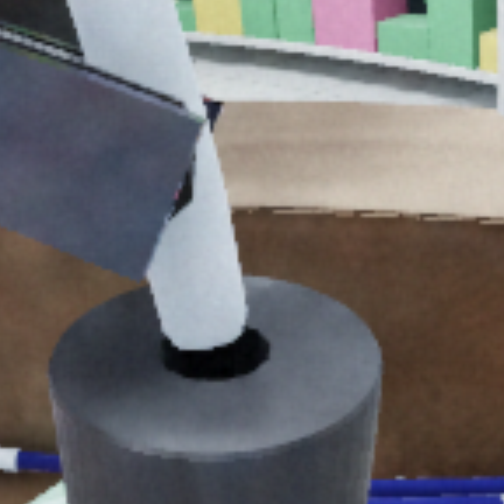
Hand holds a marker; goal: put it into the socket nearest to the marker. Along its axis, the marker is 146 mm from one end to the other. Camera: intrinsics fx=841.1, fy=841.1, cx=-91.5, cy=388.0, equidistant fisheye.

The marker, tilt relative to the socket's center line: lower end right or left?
Right
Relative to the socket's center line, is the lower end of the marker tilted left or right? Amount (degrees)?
Right, 9 degrees
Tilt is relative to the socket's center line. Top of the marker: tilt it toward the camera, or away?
Toward
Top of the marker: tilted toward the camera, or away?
Away
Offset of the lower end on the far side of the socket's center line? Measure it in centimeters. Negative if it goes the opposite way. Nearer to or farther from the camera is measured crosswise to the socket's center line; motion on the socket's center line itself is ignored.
0.1
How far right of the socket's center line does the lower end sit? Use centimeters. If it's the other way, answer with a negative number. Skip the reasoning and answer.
-0.1
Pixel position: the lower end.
[208, 337]
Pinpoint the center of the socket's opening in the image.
[214, 349]
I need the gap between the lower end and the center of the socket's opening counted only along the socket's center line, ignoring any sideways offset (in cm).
0.1 cm
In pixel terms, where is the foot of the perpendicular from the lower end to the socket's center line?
[213, 340]
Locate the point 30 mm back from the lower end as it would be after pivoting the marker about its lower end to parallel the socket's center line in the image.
[181, 40]
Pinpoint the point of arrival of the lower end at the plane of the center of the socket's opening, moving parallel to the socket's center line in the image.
[209, 346]
